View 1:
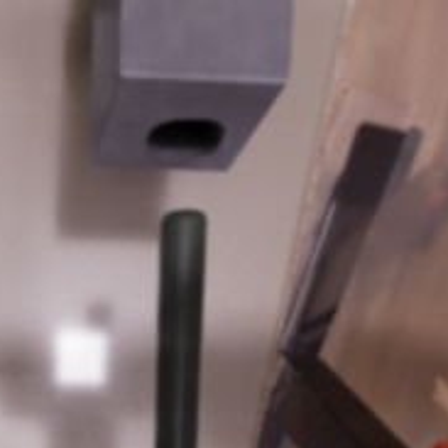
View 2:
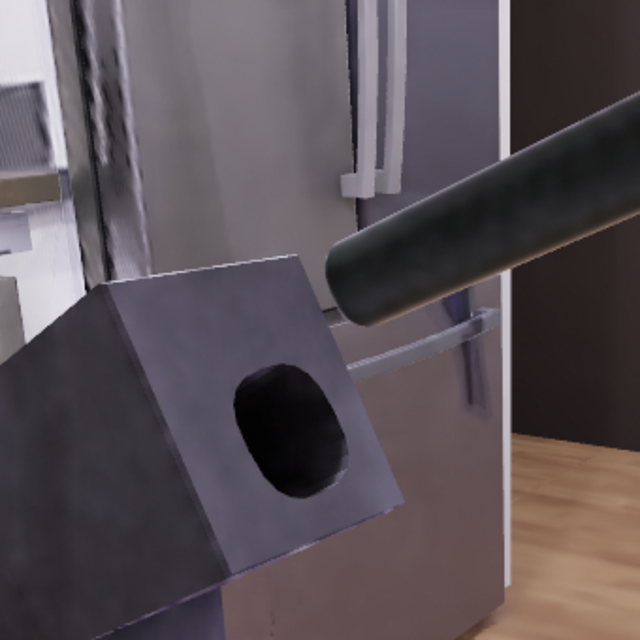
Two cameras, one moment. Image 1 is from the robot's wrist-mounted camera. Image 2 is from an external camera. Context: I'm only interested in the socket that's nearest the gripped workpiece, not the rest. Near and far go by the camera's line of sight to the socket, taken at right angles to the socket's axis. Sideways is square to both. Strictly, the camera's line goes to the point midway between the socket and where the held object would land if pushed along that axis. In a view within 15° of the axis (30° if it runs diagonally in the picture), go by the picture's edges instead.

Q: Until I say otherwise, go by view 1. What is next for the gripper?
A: Tilt the gripped workpiece's back end 7 degrees toward the camera, pivoting on its leading end. Move the gripped workpiece 8.3 mm away from the camera. Then slide it straight in.
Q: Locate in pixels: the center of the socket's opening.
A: (184, 140)
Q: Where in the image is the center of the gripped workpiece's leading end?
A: (183, 213)
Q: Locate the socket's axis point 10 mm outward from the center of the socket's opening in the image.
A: (181, 204)
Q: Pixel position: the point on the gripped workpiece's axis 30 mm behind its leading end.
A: (176, 407)
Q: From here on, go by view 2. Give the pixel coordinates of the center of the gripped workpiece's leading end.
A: (349, 287)
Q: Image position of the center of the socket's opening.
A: (293, 430)
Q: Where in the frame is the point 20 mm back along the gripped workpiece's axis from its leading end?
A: (543, 198)
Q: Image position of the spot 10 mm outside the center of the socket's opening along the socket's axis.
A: (364, 390)
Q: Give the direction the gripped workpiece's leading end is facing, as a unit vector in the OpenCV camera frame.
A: [-0.73, 0.20, 0.66]
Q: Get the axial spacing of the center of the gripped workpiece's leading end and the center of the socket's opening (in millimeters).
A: 14.6 mm
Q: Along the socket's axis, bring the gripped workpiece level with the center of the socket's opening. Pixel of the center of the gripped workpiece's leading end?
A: (246, 355)
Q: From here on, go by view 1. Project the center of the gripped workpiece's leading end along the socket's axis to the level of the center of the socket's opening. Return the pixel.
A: (186, 113)
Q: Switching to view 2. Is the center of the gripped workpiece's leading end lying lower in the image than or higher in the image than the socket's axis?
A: higher
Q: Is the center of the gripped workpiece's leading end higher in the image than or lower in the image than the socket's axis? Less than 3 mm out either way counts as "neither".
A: higher
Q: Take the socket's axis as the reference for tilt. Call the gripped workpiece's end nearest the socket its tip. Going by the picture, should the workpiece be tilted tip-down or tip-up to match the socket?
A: tip-down
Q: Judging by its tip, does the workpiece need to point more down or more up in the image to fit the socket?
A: down
